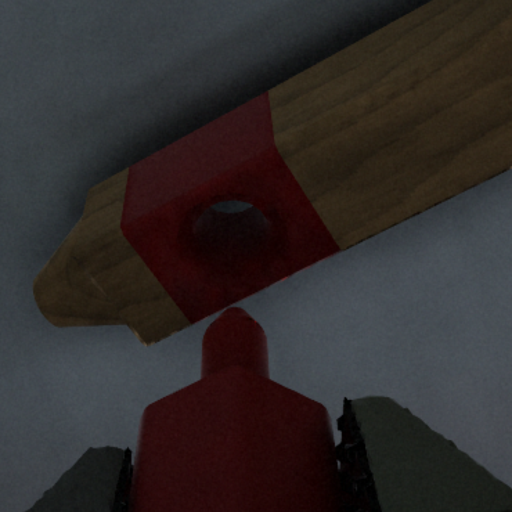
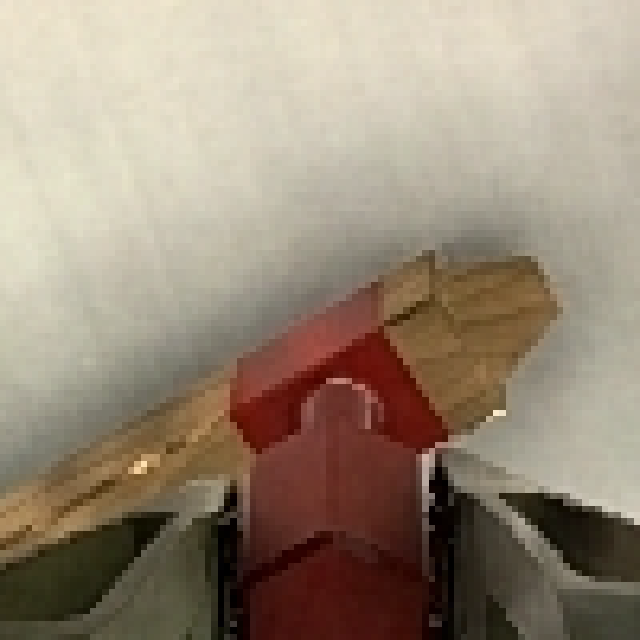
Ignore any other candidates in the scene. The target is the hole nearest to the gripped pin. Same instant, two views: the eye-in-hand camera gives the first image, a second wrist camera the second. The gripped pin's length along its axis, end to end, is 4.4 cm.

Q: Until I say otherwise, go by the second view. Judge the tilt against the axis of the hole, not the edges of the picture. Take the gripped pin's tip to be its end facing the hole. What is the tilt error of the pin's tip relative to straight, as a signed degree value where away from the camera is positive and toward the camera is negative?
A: -4°

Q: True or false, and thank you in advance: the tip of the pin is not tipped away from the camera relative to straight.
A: True

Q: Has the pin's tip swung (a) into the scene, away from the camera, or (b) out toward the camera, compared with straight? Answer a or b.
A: b

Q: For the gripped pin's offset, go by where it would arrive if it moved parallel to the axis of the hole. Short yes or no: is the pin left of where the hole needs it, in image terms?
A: Yes

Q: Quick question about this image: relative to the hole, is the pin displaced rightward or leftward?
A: It's displaced leftward.

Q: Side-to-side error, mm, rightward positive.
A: -0.7 mm

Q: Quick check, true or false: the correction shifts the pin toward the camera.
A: False

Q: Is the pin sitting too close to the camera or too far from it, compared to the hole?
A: Too close

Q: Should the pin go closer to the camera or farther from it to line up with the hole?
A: Farther
